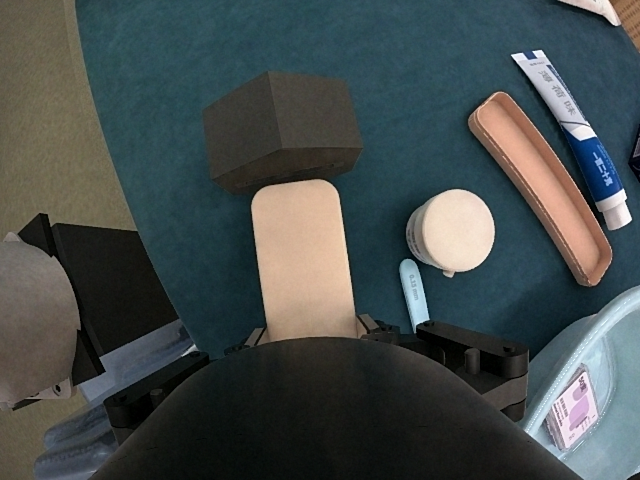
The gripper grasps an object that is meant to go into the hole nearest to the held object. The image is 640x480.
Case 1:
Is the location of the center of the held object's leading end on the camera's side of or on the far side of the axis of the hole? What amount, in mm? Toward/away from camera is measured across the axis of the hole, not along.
Unclear from this view: somewhere between 6 mm to the camera's side and 4 mm to the far side. A closer look or another angle would help.

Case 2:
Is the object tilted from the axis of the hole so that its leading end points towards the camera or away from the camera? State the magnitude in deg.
away, 1°

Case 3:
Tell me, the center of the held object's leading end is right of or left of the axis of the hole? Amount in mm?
right, 1 mm

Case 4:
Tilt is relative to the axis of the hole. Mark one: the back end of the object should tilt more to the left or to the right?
right

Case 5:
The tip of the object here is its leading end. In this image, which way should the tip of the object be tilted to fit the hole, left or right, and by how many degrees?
Left, 4 degrees
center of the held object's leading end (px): (292, 182)
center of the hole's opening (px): (289, 174)
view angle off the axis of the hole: 76°
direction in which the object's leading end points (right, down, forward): [-0.14, -0.99, 0.05]
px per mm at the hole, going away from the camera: 0.4
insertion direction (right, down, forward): [-0.21, -0.98, 0.03]
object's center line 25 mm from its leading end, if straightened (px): (301, 224)
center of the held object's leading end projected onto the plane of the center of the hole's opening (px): (290, 173)
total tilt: 4°
